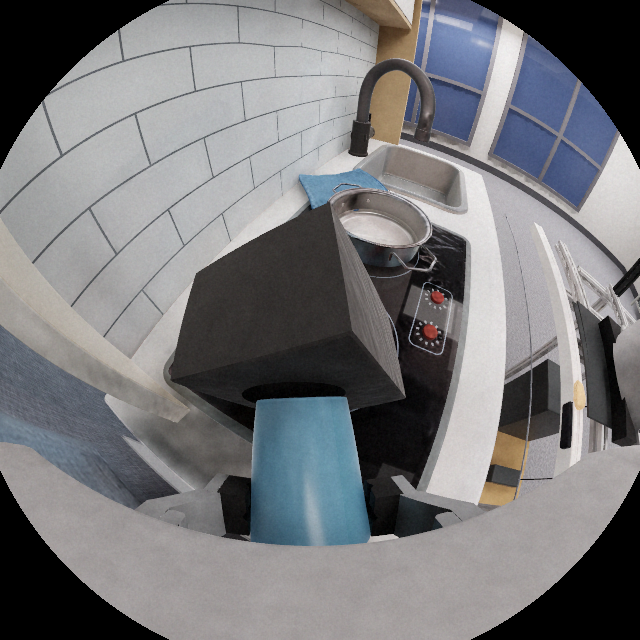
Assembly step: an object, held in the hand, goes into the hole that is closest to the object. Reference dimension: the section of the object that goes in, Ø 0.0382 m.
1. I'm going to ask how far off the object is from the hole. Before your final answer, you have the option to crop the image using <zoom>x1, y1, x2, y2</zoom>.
<zoom>170, 320, 470, 620</zoom>
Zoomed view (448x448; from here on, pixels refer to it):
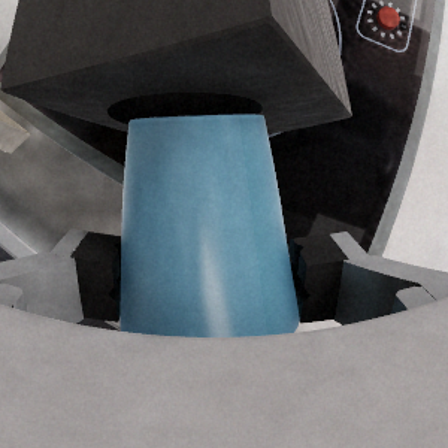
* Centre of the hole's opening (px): [184, 115]
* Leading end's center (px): [196, 119]
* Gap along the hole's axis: 3.4 mm
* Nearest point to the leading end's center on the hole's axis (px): [185, 127]
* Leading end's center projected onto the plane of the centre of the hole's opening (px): [196, 106]
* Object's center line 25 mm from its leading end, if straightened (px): [202, 225]
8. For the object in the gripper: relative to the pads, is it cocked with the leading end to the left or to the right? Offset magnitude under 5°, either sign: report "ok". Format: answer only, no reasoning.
ok
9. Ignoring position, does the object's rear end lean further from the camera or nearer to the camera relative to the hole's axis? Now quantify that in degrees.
Further, 10°
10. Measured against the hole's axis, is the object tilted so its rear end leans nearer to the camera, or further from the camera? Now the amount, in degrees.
Further, 10°
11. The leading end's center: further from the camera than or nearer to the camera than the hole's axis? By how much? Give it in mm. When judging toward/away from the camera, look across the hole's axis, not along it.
Nearer, 8.9 mm
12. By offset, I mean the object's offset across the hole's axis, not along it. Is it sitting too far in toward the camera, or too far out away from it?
Too far in toward the camera
